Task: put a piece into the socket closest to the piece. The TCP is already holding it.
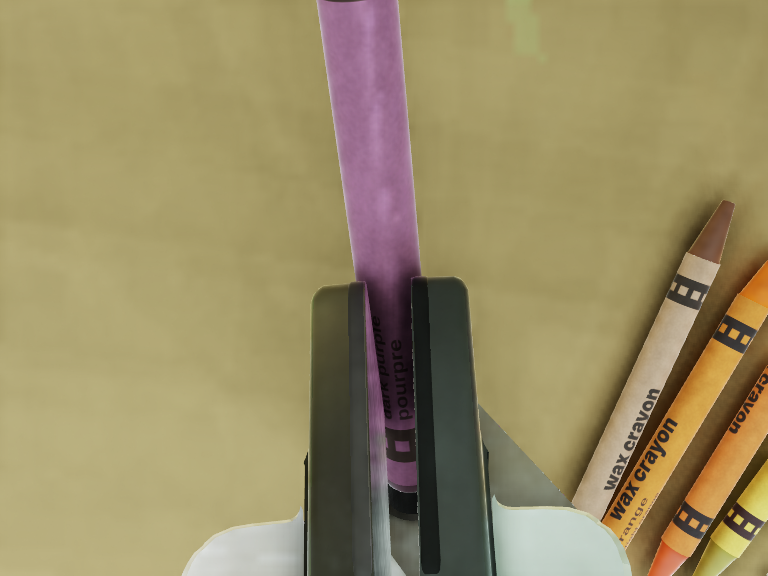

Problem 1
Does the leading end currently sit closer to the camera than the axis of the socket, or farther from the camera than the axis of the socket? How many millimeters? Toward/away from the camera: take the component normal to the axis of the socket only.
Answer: 0 mm

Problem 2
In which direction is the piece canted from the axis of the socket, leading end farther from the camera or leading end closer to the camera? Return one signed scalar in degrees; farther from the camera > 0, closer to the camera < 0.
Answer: -11

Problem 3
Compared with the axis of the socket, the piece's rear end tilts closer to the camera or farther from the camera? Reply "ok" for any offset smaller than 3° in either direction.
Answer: Farther

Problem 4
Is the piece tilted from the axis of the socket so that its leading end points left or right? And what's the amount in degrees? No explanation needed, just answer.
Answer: Right, 1°

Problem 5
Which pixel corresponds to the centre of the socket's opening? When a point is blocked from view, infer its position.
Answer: [413, 487]

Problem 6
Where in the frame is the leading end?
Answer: [410, 474]

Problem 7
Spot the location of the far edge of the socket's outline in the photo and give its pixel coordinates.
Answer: [410, 461]

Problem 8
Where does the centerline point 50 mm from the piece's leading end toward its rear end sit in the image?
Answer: [375, 156]

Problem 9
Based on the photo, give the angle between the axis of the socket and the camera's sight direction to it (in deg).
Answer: 31°

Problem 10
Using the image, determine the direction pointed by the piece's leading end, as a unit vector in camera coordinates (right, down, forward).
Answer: [0.10, 0.81, 0.58]

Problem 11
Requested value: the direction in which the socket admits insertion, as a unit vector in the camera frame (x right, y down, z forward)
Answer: [0.07, 0.69, 0.72]

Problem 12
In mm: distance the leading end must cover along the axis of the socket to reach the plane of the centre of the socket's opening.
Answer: 3 mm

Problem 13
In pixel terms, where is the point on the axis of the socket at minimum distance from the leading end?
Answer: [412, 476]

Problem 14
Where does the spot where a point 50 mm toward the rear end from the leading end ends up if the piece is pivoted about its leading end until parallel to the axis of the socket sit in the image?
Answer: [388, 206]

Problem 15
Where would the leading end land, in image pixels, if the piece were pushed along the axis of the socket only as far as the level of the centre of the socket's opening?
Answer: [411, 484]

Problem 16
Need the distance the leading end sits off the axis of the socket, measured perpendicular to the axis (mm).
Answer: 0 mm
